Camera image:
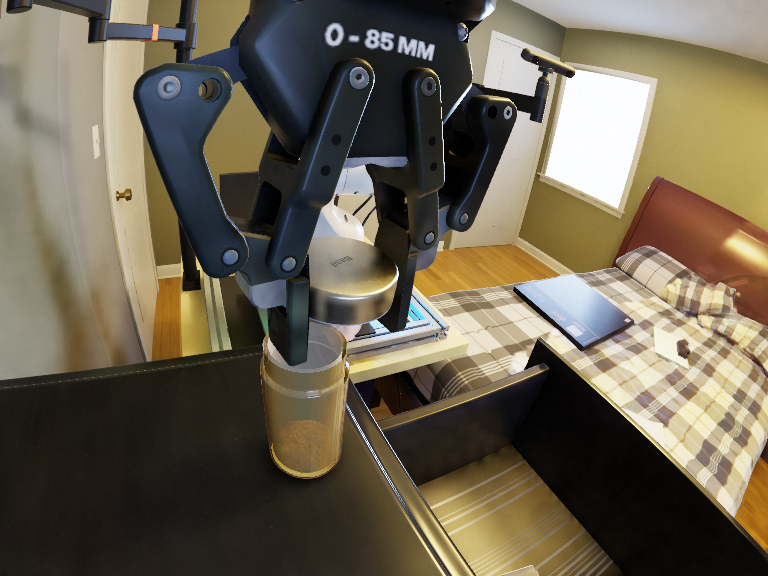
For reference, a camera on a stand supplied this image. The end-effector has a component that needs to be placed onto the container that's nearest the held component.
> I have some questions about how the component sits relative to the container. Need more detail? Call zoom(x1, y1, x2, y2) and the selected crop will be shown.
zoom(210, 210, 500, 500)
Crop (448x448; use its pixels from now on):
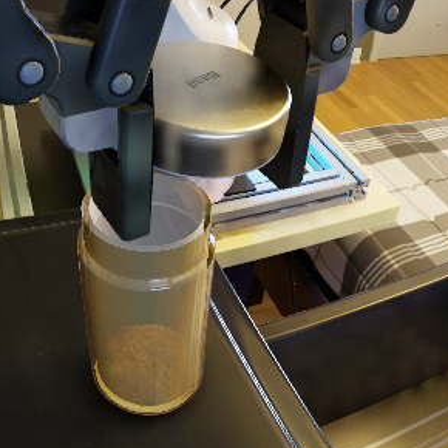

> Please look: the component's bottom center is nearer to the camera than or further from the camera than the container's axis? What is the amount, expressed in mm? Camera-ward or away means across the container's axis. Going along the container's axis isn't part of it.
nearer, 6.7 mm

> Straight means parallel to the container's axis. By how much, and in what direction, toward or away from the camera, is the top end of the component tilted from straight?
4° toward the camera

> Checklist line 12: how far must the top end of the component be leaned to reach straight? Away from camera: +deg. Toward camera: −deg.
4°

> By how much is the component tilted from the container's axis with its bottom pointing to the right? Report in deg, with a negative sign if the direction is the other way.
-2
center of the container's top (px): (146, 235)
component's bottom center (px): (197, 124)
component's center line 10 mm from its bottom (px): (202, 91)
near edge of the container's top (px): (143, 284)
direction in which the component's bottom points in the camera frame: [-0.18, 0.82, 0.54]
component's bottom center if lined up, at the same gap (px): (149, 108)
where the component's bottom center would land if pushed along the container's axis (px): (187, 251)
